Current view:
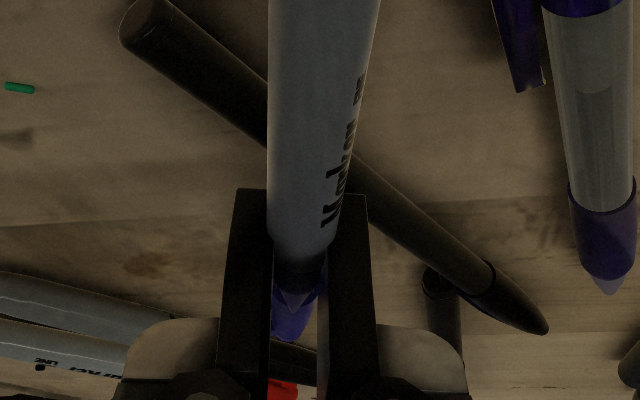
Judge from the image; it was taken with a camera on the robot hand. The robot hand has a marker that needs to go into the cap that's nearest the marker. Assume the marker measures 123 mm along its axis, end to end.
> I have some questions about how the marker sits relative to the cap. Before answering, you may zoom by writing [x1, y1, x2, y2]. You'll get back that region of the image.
[180, 170, 410, 400]
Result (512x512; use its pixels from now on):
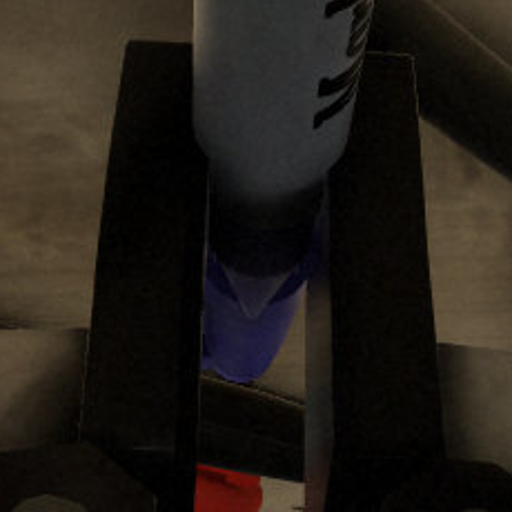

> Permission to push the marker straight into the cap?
Not yet. Swing the marker's back end 7° down in the image, pivoting on its leading end. Move the marker 9.6 mm up in the image. Then push it straight in.
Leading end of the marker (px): (251, 314)
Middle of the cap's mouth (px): (257, 249)
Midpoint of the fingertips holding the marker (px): (263, 138)
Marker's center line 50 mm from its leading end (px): (279, 36)
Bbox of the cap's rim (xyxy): [212, 206, 302, 294]
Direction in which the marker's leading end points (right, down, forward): [-0.07, 0.50, 0.86]
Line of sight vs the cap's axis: 16°
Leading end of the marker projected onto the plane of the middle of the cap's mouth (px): (246, 341)
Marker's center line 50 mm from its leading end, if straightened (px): (286, 125)
